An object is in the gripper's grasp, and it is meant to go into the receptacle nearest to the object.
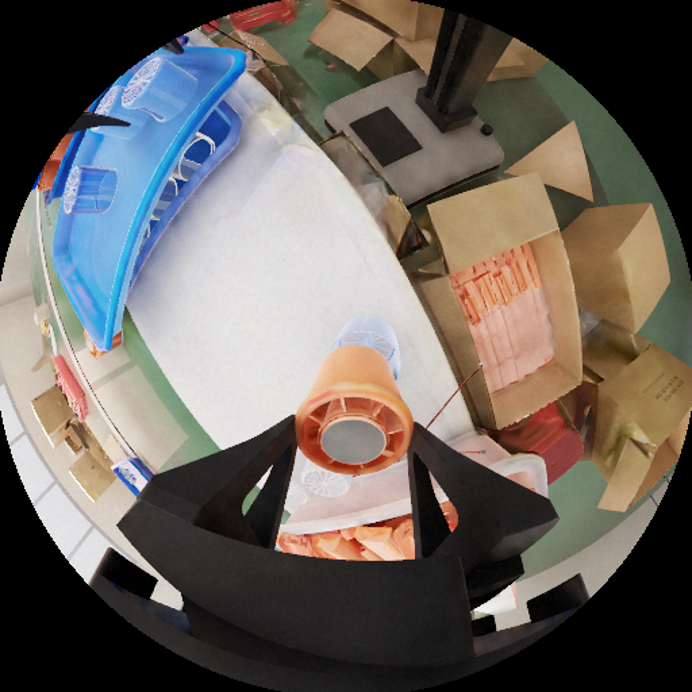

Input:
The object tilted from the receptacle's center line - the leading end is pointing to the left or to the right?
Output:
left

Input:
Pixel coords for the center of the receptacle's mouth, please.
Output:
[363, 367]

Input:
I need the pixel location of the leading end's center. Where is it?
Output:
[354, 379]

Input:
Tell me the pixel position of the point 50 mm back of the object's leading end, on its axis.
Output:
[353, 430]

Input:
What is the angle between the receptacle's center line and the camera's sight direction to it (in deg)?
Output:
26°

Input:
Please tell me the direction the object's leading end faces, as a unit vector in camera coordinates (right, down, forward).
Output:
[0.04, -0.38, 0.93]

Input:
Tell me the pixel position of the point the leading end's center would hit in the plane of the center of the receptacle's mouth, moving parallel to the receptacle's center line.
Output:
[357, 366]

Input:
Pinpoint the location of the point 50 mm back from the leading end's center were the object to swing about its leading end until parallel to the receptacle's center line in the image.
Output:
[343, 428]

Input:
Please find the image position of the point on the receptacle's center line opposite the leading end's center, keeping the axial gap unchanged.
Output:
[361, 380]
